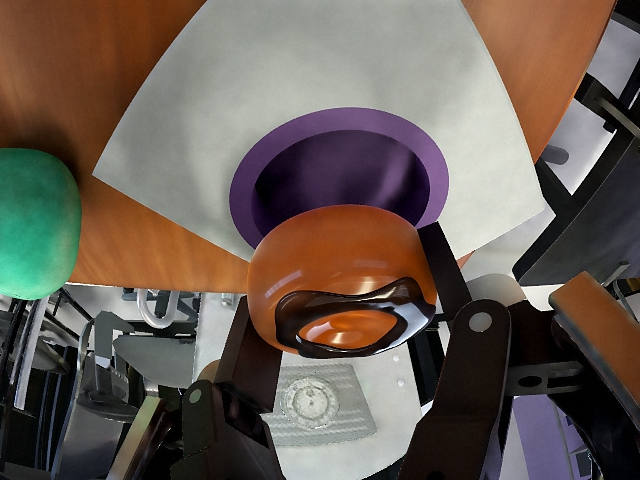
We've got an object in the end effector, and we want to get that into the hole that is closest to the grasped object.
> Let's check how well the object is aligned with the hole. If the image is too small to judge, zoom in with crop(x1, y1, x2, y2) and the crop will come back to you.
crop(210, 0, 590, 380)
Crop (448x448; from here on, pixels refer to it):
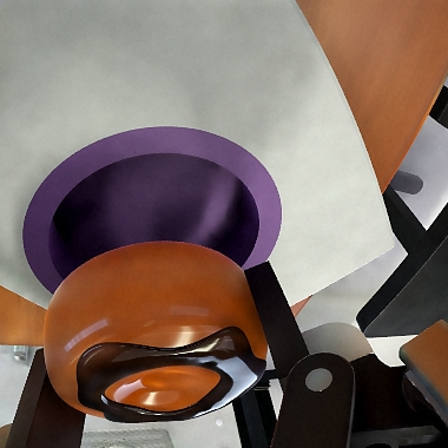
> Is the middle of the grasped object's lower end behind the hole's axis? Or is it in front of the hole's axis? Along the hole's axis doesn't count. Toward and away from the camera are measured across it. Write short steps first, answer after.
Leading end at (151, 310), hole at (156, 245)
Gap along the axis ≈ 13.5 mm
Pushed straight in, it lands at (146, 275)
Its miss has a component of 27.7 px away from the viewer
Scale that way ≈ 2.25 px/mm
Offset = 27.7 / 2.25 = 12.3 mm
=> behind
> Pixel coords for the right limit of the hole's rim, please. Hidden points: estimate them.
(258, 229)
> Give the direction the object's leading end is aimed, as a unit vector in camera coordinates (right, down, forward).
[-0.08, -0.76, 0.65]
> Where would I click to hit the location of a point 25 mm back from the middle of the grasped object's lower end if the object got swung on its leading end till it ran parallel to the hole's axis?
(162, 389)
